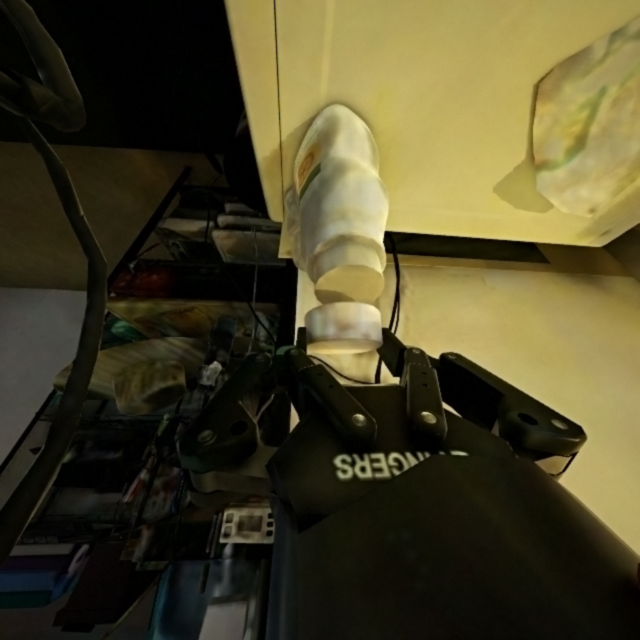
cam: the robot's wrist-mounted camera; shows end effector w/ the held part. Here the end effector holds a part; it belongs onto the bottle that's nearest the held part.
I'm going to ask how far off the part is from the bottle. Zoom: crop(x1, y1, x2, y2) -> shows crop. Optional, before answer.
crop(260, 220, 420, 380)
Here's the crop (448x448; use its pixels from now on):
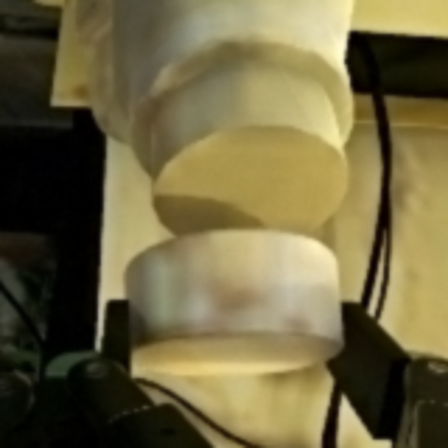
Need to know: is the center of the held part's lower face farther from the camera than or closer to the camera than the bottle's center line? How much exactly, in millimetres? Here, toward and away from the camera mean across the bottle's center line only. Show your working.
Leading end at (228, 269), bottle at (249, 197)
Gap along the axis ≈ 13.7 mm
Pushed straight on, it lands at (224, 232)
Its miss has a component of 31.1 px farther from the camera
Scale that way ≈ 2.04 px/mm
Offset = 31.1 / 2.04 = 15.2 mm
Answer: Farther, 15.2 mm
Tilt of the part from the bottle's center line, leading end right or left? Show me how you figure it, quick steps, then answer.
Leading end at (228, 269)
20 mm back along its center line: (231, 335)
If it were straight, that would be at (234, 330)
The difference has a component of 3.7 px left
At about 3.56 px/mm, that's 3.7 / 3.56 = 1.0 mm
Its back end leans asin(1.0 / 20) = 3° that way, so its leading end points right
Answer: Right
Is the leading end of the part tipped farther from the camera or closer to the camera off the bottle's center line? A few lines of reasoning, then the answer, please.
Leading end at (228, 269)
20 mm back along its center line: (231, 335)
If it were straight, that would be at (234, 330)
The difference has a component of 6.2 px farther from the camera
At about 1.54 px/mm, that's 6.2 / 1.54 = 4.0 mm
Its back end leans asin(4.0 / 20) = 12° that way, so its leading end points closer to the camera
Answer: Closer
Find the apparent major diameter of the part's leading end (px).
210 px
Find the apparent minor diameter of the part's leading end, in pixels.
73 px
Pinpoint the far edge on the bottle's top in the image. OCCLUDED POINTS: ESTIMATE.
(253, 251)
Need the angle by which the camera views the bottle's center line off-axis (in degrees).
51 degrees
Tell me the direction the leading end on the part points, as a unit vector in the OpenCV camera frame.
[-0.02, -0.94, 0.33]
